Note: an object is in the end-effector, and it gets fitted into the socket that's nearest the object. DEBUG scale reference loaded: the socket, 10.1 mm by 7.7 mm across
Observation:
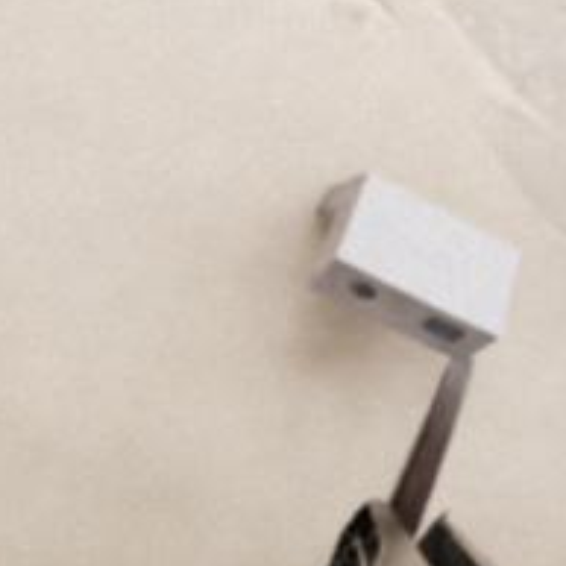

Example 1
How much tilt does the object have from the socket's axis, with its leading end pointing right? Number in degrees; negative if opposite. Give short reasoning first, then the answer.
Leading end at (464, 355)
30 mm back along its center line: (420, 471)
If it were straight, that would be at (433, 469)
The difference has a component of 12.1 px left
At about 4.46 px/mm, that's 12.1 / 4.46 = 2.7 mm
Its tail end leans asin(2.7 / 30) = 5° that way, so its leading end points right
So: 5
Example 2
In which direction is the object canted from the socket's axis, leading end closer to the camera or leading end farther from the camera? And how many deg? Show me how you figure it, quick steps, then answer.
If it were straight, the object would be seen about 62° from end-on
It's seen about 75° from end-on
Its tail end leans 75 - 62 = 13° farther from the camera, so its leading end points closer to the camera
So: 13 degrees closer
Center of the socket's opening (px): (442, 329)
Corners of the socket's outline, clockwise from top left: (416, 326), (431, 315), (468, 332), (452, 343)
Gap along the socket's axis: 4.3 mm
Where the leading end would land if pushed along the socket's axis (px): (468, 340)
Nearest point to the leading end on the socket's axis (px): (438, 344)
